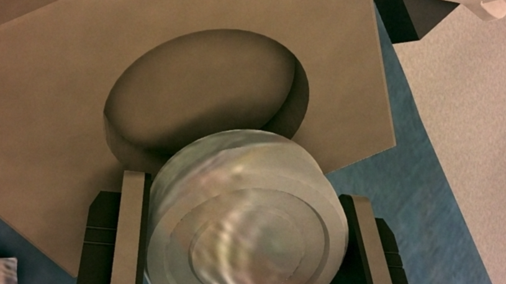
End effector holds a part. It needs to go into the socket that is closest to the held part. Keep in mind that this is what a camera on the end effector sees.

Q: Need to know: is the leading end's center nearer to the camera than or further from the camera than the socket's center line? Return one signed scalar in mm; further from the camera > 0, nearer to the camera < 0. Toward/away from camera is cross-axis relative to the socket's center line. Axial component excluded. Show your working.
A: Leading end at (238, 204), socket at (210, 116)
Gap along the axis ≈ 15.1 mm
Pushed straight in, it lands at (225, 165)
Its miss has a component of 51.0 px further from the camera
Scale that way ≈ 2.34 px/mm
Offset = 51.0 / 2.34 = 21.8 mm
=> 21.8
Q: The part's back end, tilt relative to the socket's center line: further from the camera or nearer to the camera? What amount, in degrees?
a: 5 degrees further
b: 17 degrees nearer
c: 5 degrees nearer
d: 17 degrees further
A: b
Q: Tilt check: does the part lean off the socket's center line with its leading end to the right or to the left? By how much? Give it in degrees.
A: Right, 4 degrees
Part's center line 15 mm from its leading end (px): (244, 238)
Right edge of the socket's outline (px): (309, 86)
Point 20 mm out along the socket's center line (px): (226, 170)
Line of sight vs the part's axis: 37 degrees
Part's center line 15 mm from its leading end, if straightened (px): (251, 247)
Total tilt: 17 degrees
